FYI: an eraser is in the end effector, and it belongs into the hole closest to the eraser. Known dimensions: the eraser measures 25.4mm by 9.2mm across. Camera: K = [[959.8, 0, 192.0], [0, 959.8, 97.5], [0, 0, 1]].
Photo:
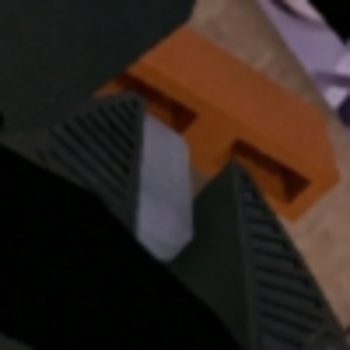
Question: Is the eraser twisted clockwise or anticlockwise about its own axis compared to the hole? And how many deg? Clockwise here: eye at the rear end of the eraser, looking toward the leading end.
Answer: 2° clockwise
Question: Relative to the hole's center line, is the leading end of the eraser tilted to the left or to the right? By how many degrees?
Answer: 0°
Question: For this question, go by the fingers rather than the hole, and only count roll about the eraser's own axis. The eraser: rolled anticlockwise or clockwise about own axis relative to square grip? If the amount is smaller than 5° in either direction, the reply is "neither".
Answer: neither
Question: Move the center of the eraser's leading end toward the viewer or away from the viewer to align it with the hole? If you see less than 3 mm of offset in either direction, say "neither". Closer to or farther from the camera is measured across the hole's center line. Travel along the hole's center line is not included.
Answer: neither
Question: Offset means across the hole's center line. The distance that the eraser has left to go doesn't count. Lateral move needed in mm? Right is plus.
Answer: 2.1 mm
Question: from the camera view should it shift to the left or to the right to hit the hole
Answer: to the right
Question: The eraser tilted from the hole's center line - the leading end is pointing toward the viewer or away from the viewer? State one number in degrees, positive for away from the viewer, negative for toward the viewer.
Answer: 7
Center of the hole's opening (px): [145, 104]
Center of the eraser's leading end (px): [137, 125]
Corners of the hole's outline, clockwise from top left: [114, 64], [200, 114], [174, 142], [89, 93]
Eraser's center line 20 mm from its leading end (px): [139, 169]
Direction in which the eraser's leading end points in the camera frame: [-0.07, -0.48, 0.87]
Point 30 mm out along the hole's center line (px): [148, 180]
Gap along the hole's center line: 9.2 mm
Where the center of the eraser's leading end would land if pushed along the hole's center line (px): [137, 103]
